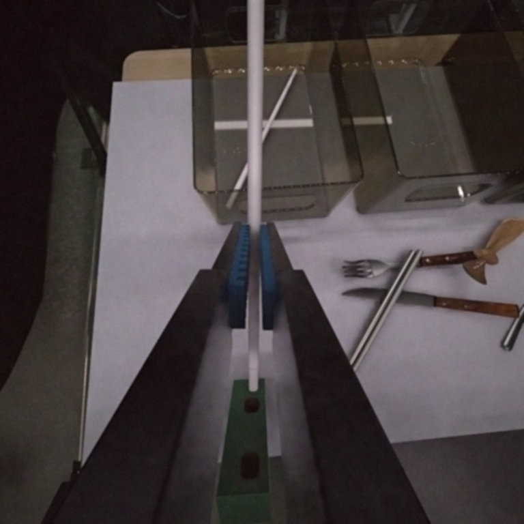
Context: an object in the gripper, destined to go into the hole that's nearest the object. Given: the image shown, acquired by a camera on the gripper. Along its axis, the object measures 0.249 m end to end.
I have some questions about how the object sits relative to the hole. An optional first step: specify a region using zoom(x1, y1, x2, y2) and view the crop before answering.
zoom(210, 350, 310, 450)
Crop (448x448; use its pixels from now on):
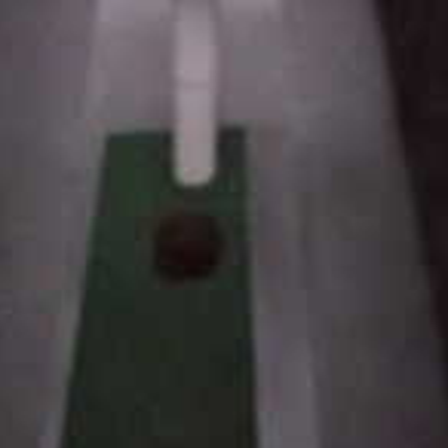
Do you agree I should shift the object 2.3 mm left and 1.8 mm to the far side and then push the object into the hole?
No. Swing the object's back end 3 degrees left and 11 degrees to the far side, pivoting on its leading end. Then make that move, and push it straight in.
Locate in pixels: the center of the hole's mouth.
[187, 245]
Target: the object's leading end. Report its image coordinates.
[194, 165]
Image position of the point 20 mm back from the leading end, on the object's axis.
[194, 92]
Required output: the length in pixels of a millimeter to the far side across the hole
5.5
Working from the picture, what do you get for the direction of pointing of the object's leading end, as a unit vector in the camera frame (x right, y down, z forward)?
[-0.02, 0.91, 0.42]
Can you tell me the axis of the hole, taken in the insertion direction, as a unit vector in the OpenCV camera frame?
[0.05, 0.97, 0.24]
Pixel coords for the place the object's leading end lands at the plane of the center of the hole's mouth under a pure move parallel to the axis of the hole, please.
[201, 253]
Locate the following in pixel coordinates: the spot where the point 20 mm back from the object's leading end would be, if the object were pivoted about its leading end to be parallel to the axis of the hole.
[187, 71]
